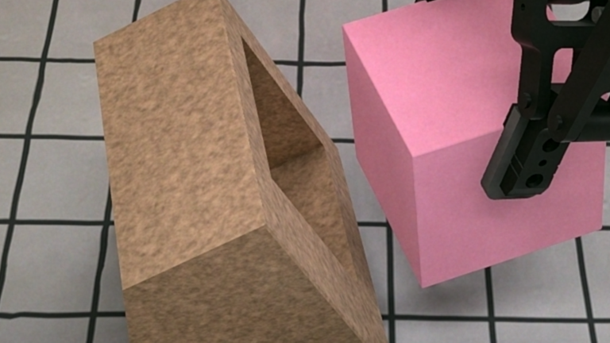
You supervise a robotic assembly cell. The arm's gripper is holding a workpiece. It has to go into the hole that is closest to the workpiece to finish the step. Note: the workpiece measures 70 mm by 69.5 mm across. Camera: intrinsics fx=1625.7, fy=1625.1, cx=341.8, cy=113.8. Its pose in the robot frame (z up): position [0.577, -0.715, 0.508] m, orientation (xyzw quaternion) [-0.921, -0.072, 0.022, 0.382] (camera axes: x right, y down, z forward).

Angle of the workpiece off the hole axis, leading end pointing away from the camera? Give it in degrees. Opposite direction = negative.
-21

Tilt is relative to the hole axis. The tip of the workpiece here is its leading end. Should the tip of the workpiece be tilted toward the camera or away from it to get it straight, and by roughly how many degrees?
Away from the camera, 21°

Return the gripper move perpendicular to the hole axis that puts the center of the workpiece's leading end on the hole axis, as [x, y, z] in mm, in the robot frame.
[-5.8, 7.0, 6.5]

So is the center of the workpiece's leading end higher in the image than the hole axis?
No

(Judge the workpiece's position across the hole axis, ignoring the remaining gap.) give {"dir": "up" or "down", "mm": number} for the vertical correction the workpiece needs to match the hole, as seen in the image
{"dir": "up", "mm": 11.1}

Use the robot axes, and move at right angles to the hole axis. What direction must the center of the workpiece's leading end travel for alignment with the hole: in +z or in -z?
+z

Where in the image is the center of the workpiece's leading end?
(381, 157)

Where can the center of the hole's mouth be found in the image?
(299, 160)

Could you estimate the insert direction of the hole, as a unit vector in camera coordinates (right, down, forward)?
[-0.89, 0.42, 0.18]

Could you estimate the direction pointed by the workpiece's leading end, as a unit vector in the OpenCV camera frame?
[-0.94, 0.29, -0.18]

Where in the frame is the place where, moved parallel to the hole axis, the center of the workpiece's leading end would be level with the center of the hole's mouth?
(312, 188)

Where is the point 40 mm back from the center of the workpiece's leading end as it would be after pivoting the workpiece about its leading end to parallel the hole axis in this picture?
(483, 109)

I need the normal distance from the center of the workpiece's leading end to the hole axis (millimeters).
11.2 mm
